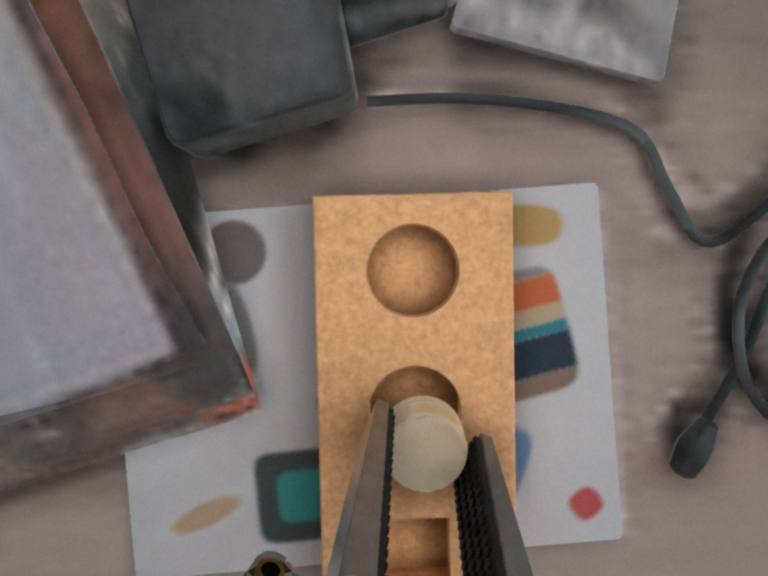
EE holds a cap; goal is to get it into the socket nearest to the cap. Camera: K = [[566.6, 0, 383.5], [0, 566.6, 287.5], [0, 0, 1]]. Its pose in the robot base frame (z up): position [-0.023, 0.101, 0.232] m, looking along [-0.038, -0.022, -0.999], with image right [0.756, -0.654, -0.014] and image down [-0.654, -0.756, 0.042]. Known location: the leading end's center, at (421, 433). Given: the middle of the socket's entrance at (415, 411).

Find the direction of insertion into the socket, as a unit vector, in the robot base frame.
[0.00, 0.00, -1.00]
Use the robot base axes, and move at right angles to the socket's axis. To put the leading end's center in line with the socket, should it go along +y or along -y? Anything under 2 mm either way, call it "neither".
+y
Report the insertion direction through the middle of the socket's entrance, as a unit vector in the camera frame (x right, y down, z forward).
[0.01, -0.04, 1.00]
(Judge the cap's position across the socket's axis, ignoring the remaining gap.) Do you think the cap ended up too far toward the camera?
No
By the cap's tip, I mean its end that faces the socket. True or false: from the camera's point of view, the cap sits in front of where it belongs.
False
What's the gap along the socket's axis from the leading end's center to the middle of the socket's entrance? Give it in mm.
Hard to tell when looking along the axis: about 0 to 23 mm. A look from the side would help.
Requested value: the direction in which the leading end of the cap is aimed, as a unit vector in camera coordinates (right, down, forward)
[-0.03, -0.17, 0.99]
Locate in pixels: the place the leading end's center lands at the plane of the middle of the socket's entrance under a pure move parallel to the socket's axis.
(421, 430)
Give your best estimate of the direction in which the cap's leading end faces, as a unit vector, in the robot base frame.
[0.05, 0.12, -0.99]
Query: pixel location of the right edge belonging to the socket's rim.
(461, 404)
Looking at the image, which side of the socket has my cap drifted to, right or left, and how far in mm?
Right, 1.1 mm
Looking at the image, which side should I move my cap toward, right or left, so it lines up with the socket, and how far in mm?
Left, 1.1 mm
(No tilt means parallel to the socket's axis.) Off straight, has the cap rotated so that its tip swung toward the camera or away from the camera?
Toward the camera
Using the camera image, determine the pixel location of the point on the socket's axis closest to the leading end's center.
(415, 414)
